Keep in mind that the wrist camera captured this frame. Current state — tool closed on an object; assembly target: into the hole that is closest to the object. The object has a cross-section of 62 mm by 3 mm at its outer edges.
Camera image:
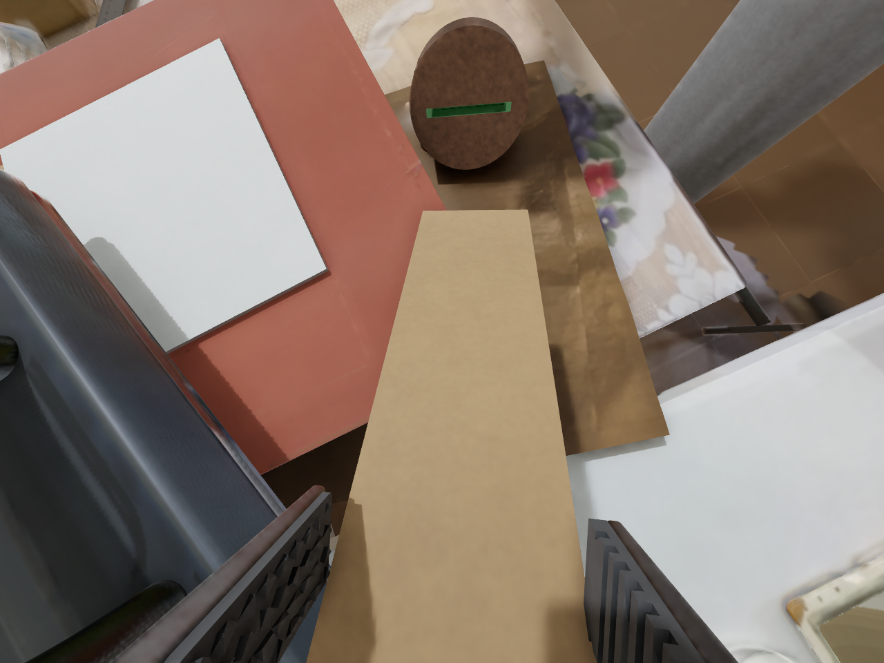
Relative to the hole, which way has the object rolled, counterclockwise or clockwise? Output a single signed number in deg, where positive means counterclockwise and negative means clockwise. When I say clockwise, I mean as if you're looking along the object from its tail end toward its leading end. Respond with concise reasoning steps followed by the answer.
Across its leading end, its midline runs from (423, 212) to (527, 211)
Matched to the hole, that would run from (423, 213) to (527, 211)
So it's rolled about 0°
=> 0
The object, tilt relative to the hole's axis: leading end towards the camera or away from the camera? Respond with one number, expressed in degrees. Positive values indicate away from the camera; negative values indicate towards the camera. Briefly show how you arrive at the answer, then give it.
Leading end at (474, 212)
50 mm back along its center line: (471, 267)
If it were straight, that would be at (477, 273)
The difference has a component of 5.9 px towards the camera
At about 1.46 px/mm, that's 5.9 / 1.46 = 4.0 mm
Its tail end leans asin(4.0 / 50) = 5° that way, so its leading end points away from the camera
=> 5
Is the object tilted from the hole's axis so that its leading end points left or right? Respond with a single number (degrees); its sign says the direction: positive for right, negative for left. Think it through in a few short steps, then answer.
Leading end at (474, 212)
50 mm back along its center line: (471, 267)
If it were straight, that would be at (477, 273)
The difference has a component of 6.1 px left
At about 2.03 px/mm, that's 6.1 / 2.03 = 3.0 mm
Its tail end leans asin(3.0 / 50) = 3° that way, so its leading end points right
=> 3
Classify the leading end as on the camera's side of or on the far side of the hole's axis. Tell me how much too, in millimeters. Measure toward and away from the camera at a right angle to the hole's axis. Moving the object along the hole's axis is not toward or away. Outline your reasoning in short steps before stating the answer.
Leading end at (474, 212), hole at (468, 110)
Gap along the axis ≈ 146.8 mm
Pushed straight in, it lands at (468, 110)
Its miss has a component of 0.5 px away from the camera
Scale that way ≈ 1.35 px/mm
Offset = 0.5 / 1.35 = 0.4 mm
=> 0.4 mm to the far side
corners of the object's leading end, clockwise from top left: (422, 210), (527, 209), (527, 214), (423, 215)
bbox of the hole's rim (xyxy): [430, 102, 506, 117]
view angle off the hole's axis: 19°
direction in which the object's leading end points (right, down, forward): [0.10, -0.79, 0.60]
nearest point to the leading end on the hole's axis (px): (473, 211)
